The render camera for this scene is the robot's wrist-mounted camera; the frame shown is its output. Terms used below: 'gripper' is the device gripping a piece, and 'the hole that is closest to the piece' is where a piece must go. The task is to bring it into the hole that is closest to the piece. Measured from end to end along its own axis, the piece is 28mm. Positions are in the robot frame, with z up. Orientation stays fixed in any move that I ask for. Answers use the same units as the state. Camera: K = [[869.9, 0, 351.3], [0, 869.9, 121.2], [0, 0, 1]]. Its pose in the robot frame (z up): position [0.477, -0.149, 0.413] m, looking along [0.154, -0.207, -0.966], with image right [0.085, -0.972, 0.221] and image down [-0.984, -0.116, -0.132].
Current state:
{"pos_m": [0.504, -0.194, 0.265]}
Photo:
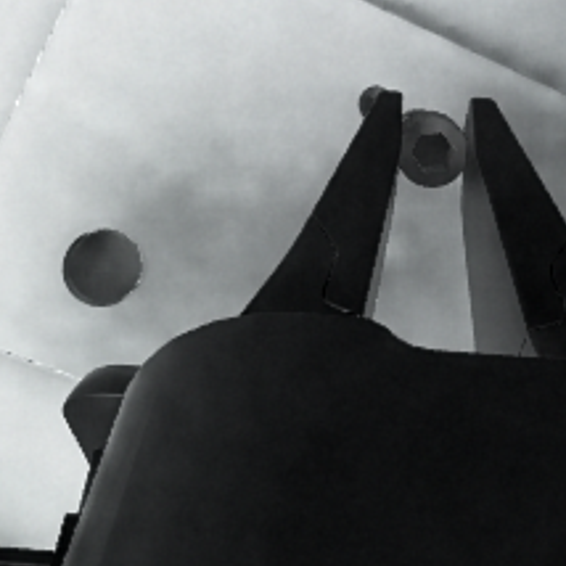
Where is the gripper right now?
[0.504, -0.194, 0.265]

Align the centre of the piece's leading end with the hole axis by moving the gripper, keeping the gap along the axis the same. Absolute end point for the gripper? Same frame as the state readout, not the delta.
[0.513, -0.193, 0.265]

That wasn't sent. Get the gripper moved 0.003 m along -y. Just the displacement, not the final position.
[0.000, -0.003, 0.000]
